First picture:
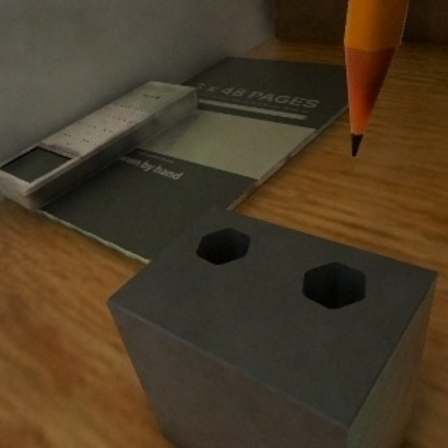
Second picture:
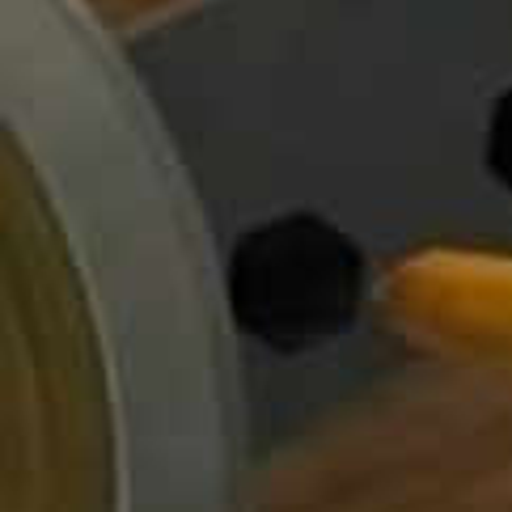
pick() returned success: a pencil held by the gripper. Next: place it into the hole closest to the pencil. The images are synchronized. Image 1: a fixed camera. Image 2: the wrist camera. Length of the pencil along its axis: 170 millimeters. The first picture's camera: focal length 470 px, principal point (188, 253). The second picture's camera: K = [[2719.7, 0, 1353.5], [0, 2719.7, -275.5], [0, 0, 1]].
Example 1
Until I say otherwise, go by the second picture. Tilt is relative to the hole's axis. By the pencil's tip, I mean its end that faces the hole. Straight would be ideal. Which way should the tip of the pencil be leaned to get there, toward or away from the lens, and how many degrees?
Toward the lens, 4°
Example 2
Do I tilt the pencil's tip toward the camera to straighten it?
Yes.
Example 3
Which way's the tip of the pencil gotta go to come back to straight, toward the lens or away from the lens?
Toward
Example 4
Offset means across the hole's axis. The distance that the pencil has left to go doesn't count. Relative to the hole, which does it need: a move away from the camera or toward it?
away
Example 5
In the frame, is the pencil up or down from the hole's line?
It's down from the line in the frame.
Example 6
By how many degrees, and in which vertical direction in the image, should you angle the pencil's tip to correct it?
4° down
